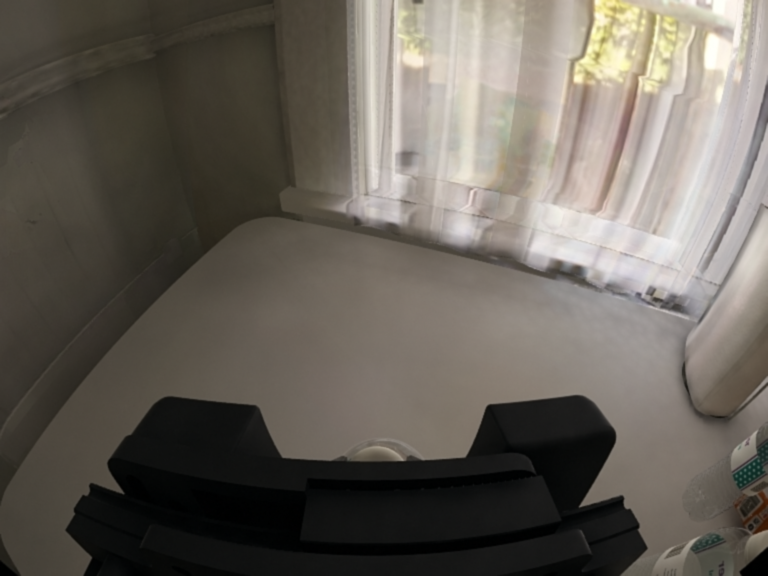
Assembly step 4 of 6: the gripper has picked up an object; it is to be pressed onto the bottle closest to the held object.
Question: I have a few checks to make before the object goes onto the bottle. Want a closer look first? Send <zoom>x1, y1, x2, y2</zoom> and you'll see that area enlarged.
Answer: <zoom>290, 410, 450, 570</zoom>
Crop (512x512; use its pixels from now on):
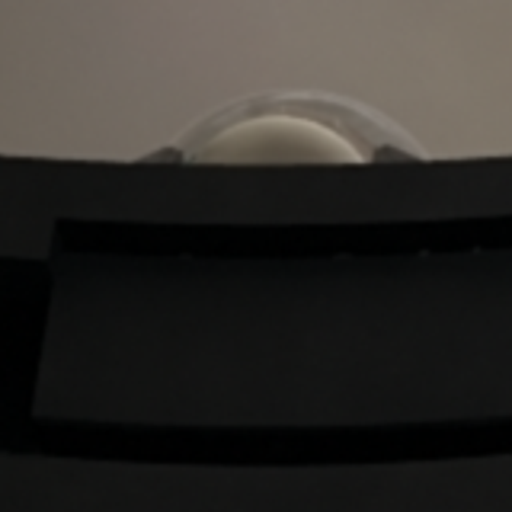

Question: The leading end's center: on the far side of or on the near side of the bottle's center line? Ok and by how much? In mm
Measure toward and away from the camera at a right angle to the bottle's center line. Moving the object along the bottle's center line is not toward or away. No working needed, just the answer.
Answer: near side, 9.6 mm

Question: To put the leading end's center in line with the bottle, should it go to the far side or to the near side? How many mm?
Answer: far side, 9.6 mm

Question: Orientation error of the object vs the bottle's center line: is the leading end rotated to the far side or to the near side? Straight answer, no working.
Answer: far side

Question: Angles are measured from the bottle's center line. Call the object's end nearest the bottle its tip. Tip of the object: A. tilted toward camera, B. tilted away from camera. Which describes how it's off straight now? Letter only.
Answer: B

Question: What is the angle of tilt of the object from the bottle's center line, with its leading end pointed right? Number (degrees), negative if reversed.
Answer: 0

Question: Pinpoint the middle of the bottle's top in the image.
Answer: [293, 169]

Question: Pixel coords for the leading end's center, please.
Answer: [278, 210]

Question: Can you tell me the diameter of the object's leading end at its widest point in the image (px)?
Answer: 198 px

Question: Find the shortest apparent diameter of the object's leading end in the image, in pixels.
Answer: 187 px

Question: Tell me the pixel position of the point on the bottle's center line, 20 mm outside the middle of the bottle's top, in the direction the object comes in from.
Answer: [293, 121]

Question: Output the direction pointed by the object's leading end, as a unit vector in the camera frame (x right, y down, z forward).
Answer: [-0.02, 0.44, 0.90]

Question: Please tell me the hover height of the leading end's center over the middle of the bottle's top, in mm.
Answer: 8.4 mm

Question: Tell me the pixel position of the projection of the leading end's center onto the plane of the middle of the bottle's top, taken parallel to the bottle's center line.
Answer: [278, 227]

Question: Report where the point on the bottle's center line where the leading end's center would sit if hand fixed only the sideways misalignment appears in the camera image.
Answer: [293, 151]

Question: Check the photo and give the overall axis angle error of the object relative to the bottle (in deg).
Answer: 23°
